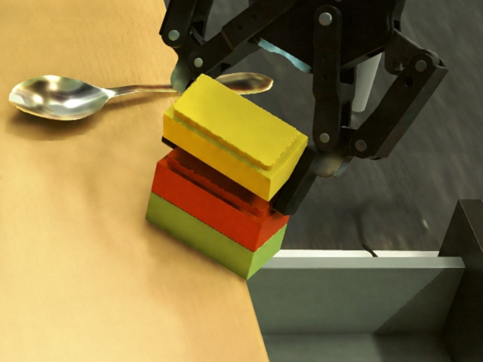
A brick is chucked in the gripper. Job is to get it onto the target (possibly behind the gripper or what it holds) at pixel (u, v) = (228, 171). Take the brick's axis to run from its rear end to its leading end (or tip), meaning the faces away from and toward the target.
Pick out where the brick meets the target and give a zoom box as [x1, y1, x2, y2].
[90, 70, 340, 320]
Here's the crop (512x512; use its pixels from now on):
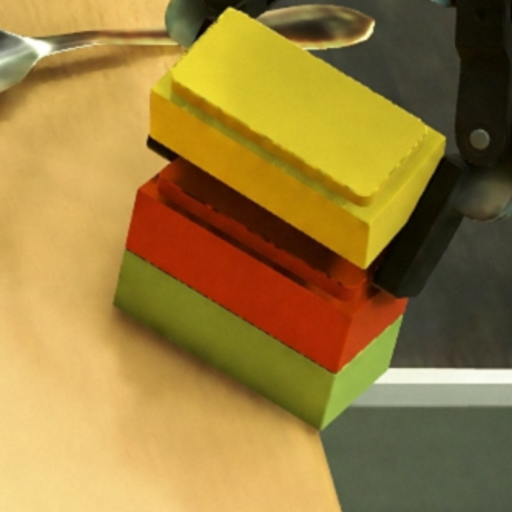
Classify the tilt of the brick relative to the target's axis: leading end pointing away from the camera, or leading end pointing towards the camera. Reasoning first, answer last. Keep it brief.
If it were straight, the brick would be seen about 52° from end-on
It's seen about 36° from end-on
Its rear end leans 52 - 36 = 16° towards the camera, so its leading end points away from the camera
=> away
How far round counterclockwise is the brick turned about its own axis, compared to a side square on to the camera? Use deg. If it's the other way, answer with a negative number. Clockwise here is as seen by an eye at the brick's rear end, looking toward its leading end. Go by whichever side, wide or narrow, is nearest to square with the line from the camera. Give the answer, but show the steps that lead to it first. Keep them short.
Across its leading end, its midline runs from [188, 94] to [403, 227]
Square to the camera, that would run from [161, 150] to [426, 169]
So it's rolled about 33° clockwise
=> -33
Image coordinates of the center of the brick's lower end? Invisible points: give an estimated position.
[294, 160]
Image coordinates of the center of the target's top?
[282, 207]
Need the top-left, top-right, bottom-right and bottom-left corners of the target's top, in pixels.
[153, 174], [215, 126], [412, 240], [352, 291]
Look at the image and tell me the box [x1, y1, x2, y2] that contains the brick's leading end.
[148, 53, 441, 271]
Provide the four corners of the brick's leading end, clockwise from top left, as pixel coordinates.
[227, 53], [441, 183], [364, 271], [148, 136]
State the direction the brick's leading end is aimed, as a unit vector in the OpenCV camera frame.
[-0.05, 0.57, 0.82]
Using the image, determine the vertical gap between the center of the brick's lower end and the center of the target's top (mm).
14.7 mm
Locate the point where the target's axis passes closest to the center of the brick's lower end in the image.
[294, 160]
